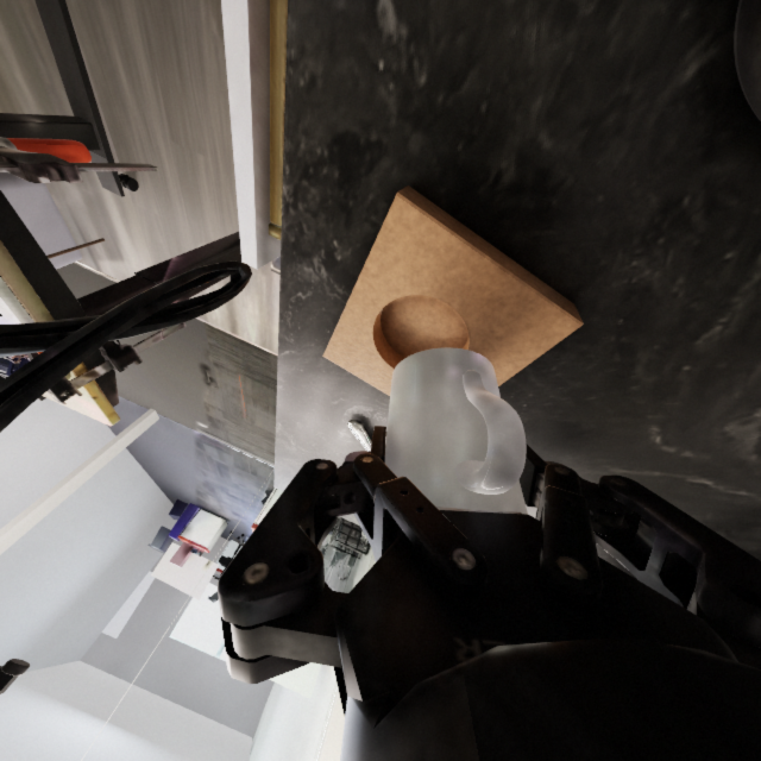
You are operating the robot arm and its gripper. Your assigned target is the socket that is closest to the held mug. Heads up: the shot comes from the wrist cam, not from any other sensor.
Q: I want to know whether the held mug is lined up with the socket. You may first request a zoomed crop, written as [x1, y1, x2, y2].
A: [220, 210, 610, 600]
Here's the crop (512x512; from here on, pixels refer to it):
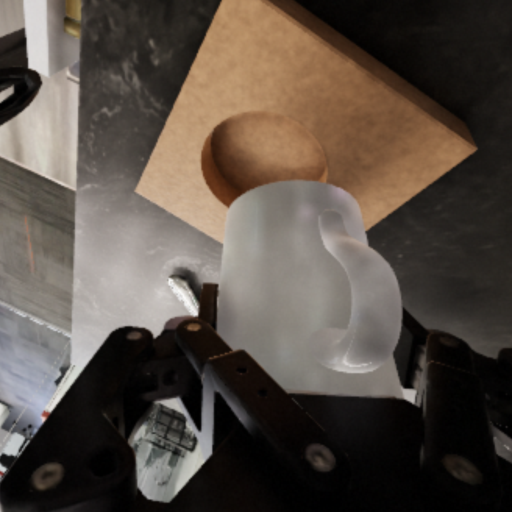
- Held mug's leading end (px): [290, 215]
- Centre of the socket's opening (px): [260, 171]
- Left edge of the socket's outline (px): [200, 156]
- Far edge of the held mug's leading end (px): [275, 242]
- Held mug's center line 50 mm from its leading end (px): [295, 316]
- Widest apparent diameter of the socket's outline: 128 px
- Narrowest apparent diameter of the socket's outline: 107 px
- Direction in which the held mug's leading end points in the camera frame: [0.06, -0.87, 0.48]
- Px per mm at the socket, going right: 1.8
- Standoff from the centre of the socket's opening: 27.7 mm
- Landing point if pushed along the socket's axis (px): [297, 184]
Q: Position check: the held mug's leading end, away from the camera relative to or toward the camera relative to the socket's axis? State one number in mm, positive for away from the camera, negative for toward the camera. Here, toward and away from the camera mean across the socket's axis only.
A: 2.2
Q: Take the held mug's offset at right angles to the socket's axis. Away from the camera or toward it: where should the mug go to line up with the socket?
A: Toward it
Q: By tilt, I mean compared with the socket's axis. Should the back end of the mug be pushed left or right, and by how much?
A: Left, 14.1°
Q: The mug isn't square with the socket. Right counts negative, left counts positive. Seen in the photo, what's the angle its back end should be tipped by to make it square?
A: 14.1°
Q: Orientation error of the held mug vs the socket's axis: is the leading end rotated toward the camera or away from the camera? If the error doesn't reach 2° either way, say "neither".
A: Toward
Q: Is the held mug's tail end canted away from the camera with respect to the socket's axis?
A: Yes
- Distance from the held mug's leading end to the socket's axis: 21.2 mm
